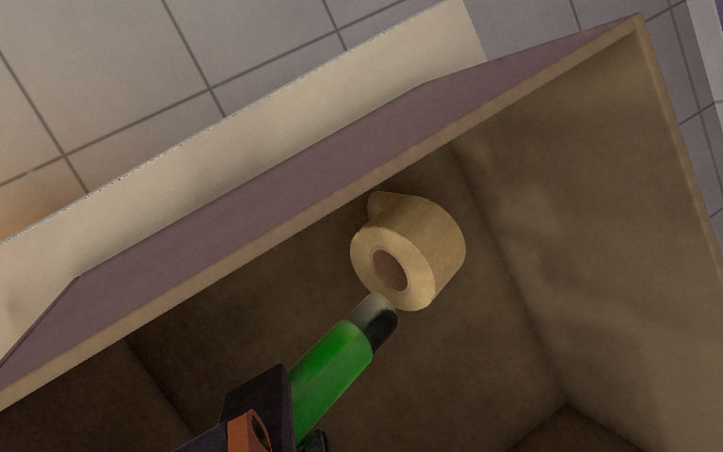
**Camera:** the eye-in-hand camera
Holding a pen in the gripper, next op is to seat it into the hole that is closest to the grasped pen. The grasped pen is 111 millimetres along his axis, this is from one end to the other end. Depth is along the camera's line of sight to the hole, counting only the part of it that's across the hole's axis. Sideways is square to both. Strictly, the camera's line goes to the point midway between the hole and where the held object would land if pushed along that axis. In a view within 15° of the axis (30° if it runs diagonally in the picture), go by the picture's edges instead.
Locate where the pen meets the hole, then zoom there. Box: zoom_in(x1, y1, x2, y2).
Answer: zoom_in(280, 190, 510, 420)
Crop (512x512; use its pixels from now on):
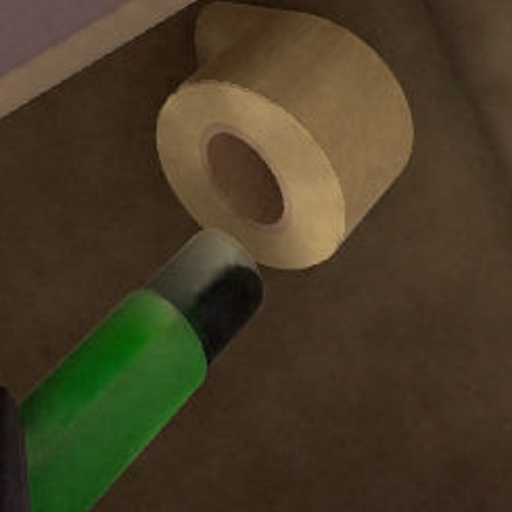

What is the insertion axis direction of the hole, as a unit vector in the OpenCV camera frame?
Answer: [0.58, -0.51, 0.63]

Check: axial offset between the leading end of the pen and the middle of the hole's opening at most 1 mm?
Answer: No

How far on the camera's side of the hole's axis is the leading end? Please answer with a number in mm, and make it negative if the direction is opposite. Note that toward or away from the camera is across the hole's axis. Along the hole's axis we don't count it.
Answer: -3.1

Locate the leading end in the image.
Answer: (235, 265)

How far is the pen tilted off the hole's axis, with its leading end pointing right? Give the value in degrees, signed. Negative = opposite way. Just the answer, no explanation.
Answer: +1.0

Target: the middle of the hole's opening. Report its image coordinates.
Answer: (245, 179)

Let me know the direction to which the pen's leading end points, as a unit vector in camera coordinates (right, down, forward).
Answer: [0.60, -0.50, 0.62]

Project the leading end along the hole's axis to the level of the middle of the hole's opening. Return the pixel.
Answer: (274, 221)

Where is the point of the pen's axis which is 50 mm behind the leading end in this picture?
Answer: (55, 454)
